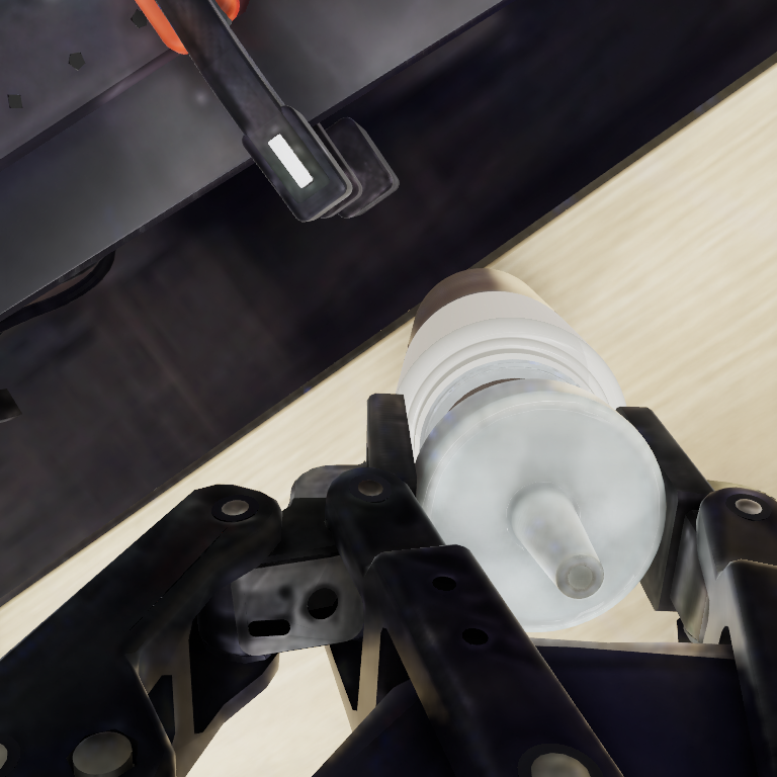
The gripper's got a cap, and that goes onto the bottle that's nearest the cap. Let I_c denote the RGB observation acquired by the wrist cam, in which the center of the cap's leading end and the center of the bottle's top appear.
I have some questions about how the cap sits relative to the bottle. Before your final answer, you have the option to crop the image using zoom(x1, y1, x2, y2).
zoom(360, 340, 720, 700)
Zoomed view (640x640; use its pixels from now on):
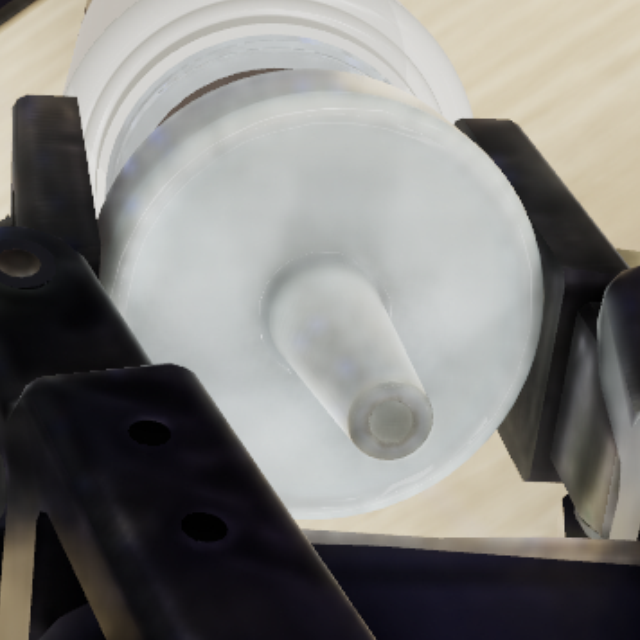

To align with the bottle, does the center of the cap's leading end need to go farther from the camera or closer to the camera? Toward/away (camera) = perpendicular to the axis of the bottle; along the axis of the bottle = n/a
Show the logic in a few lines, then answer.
Leading end at x=299, y=276, bottle at x=272, y=208
Gap along the axis ≈ 18.2 mm
Pushed straight on, it lands at x=283, y=219
Its miss has a component of 13.4 px farther from the camera
Scale that way ≈ 9.14 px/mm
Offset = 13.4 / 9.14 = 1.5 mm
=> Closer

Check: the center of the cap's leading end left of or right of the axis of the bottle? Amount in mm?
0.8 mm right
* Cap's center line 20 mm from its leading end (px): x=349, y=353
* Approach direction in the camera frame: [0.06, -0.21, 0.98]
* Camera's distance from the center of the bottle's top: 16.7 cm
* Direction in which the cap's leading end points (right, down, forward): [-0.05, -0.19, 0.98]
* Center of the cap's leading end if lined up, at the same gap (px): x=287, y=264
